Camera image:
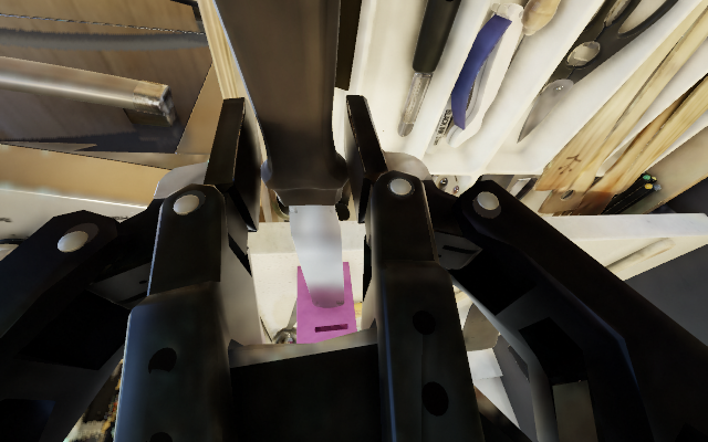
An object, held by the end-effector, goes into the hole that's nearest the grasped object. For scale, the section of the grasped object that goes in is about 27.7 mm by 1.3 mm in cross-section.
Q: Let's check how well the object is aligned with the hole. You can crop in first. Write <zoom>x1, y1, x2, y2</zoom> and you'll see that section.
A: <zoom>280, 250, 400, 370</zoom>
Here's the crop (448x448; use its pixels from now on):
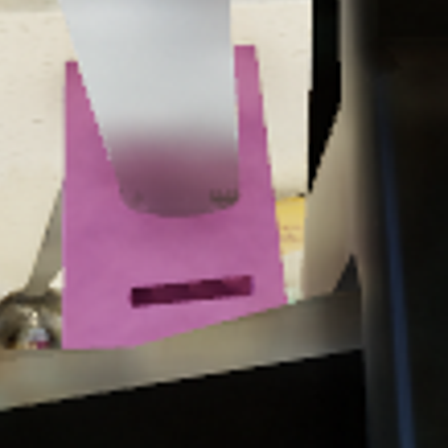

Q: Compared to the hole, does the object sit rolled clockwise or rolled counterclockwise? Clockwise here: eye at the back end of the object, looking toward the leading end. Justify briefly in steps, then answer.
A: Across its leading end, its midline runs from (155, 215) to (211, 213)
Matched to the hole, that would run from (155, 217) to (210, 211)
So it's rolled about 4° clockwise
So: clockwise

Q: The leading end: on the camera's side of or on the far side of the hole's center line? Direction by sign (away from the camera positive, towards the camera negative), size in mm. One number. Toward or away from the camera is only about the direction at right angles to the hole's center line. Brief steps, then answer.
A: Leading end at (183, 214), hole at (192, 291)
Gap along the axis ≈ 19.8 mm
Pushed straight in, it lands at (184, 239)
Its miss has a component of 52.2 px away from the camera
Scale that way ≈ 4.01 px/mm
Offset = 52.2 / 4.01 = 13.0 mm
So: +13.0

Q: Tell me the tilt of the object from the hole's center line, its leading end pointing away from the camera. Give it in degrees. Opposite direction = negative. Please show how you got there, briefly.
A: If it were straight, the object would be seen about 18° from end-on
It's seen about 18° from end-on
Its back end leans 18 - 18 = 0°
So: 0

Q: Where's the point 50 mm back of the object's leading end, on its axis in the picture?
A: (172, 133)

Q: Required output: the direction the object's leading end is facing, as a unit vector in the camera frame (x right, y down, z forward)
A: [-0.03, 0.59, 0.81]

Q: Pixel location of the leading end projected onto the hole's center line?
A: (191, 269)
